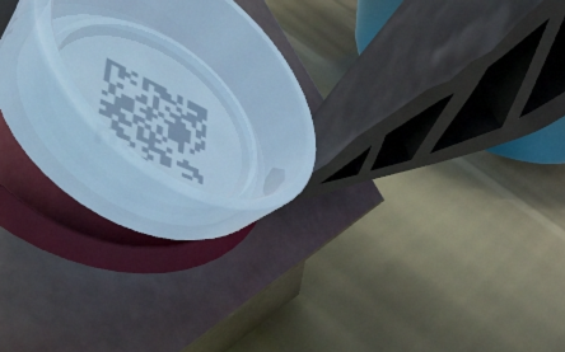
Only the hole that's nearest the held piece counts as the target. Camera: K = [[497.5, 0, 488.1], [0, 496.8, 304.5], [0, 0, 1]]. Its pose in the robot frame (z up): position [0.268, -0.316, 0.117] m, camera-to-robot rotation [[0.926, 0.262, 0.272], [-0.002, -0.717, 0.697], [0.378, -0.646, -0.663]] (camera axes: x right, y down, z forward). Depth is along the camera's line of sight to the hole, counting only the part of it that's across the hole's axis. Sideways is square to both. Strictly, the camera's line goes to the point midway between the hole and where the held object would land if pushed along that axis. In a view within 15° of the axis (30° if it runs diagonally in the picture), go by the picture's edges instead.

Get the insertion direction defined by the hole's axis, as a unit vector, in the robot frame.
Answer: [-0.53, 0.29, -0.79]

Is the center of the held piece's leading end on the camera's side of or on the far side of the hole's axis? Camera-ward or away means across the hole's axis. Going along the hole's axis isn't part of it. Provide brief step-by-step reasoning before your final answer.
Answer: Leading end at (153,128), hole at (128,127)
Gap along the axis ≈ 11.0 mm
Pushed straight in, it lands at (123,156)
Its miss has a component of 26.3 px towards the camera
Scale that way ≈ 6.06 px/mm
Offset = 26.3 / 6.06 = 4.3 mm
Answer: Camera's side

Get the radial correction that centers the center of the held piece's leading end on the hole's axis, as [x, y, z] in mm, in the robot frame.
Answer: [-1.0, 4.2, 2.2]

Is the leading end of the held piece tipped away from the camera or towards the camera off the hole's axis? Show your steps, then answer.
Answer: If it were straight, the held piece would be seen about 33° from end-on
It's seen about 41° from end-on
Its rear end leans 41 - 33 = 8° away from the camera, so its leading end points towards the camera
Answer: Towards

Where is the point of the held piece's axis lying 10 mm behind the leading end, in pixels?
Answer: (195,92)

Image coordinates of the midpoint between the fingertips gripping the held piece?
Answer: (150,137)

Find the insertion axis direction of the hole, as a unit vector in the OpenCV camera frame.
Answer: [-0.80, 0.17, 0.58]

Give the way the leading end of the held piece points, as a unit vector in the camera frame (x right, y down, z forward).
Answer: [-0.83, 0.27, 0.49]

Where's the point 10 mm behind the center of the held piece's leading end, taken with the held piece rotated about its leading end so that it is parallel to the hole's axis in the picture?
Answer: (187,97)

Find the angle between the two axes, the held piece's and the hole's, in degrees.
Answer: 8
